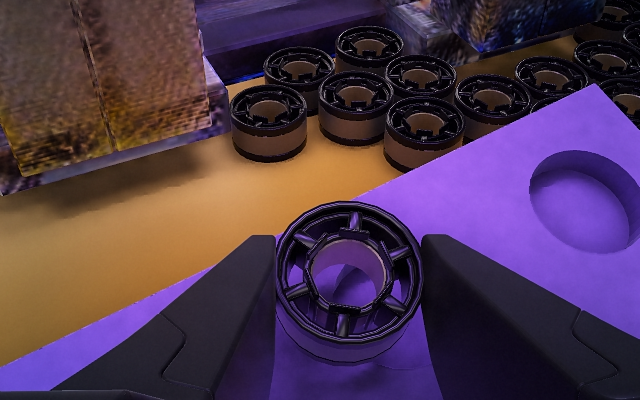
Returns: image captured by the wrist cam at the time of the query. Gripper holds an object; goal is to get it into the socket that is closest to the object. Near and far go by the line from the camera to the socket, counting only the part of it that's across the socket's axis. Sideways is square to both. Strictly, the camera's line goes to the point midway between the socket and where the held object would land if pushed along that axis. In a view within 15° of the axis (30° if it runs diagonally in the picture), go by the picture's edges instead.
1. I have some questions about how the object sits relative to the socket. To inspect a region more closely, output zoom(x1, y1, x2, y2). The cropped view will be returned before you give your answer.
zoom(120, 20, 500, 400)
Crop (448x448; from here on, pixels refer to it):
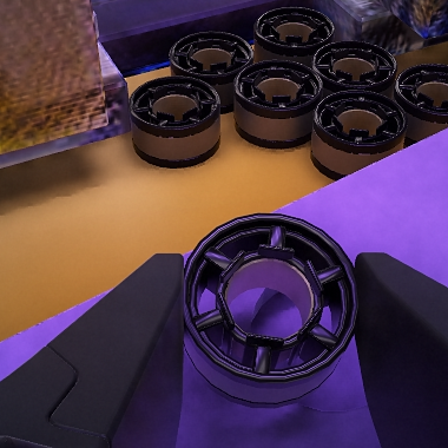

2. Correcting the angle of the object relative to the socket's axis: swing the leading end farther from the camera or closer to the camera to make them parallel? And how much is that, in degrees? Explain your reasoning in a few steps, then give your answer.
If it were straight, the object would be seen about 22° from end-on
It's seen about 20° from end-on
Its rear end leans 22 - 20 = 2° closer to the camera, so its leading end points farther from the camera
Final answer: Closer, 2 degrees

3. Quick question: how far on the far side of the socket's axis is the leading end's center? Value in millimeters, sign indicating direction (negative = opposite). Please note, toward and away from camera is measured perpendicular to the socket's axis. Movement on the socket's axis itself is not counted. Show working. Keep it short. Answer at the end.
Leading end at (262, 326), socket at (328, 333)
Gap along the axis ≈ 11.5 mm
Pushed straight in, it lands at (256, 350)
Its miss has a component of 42.2 px closer to the camera
Scale that way ≈ 5.51 px/mm
Offset = 42.2 / 5.51 = 7.7 mm
Final answer: -7.7
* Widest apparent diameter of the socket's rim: 160 px
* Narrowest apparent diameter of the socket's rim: 145 px
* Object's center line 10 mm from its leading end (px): (268, 303)
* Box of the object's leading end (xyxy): [180, 251, 344, 408]
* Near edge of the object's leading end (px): (232, 402)
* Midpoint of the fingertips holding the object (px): (258, 287)
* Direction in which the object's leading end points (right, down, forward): [-0.05, 0.47, 0.88]
